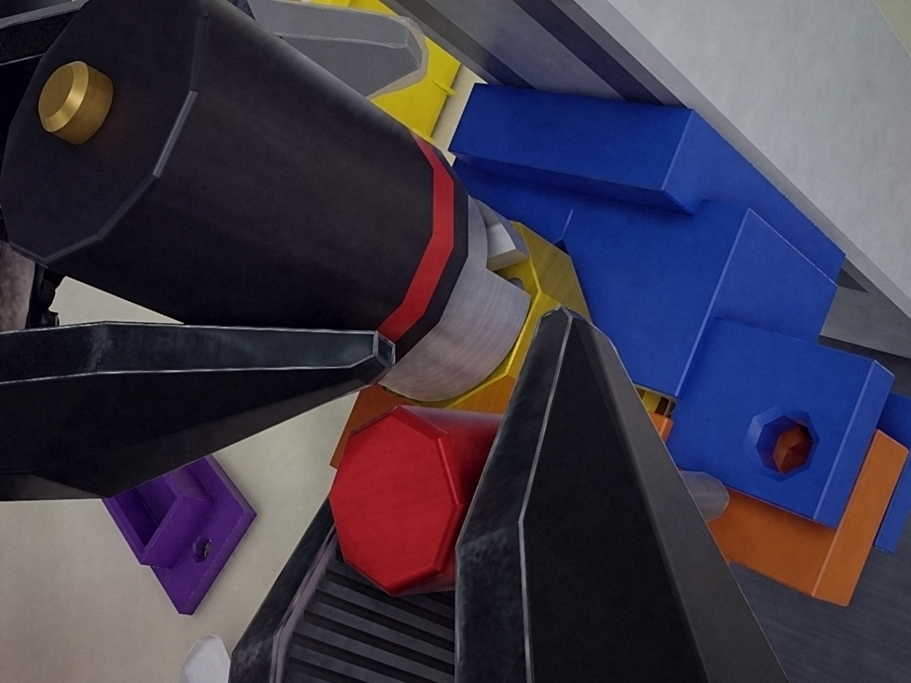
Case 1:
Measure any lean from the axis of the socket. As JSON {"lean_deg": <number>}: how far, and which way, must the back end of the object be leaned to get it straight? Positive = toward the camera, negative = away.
{"lean_deg": -4}
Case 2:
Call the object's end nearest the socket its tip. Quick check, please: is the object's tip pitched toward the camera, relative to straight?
No
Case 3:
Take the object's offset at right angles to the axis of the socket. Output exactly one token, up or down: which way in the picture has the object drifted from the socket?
down
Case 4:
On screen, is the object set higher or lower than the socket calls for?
lower
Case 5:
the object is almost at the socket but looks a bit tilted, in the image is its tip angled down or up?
its tip is angled up.
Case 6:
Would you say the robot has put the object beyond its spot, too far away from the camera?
Yes
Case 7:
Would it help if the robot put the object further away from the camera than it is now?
No
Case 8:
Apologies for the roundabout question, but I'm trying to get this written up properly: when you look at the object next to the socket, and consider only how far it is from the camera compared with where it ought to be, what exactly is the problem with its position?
It's too far from the camera
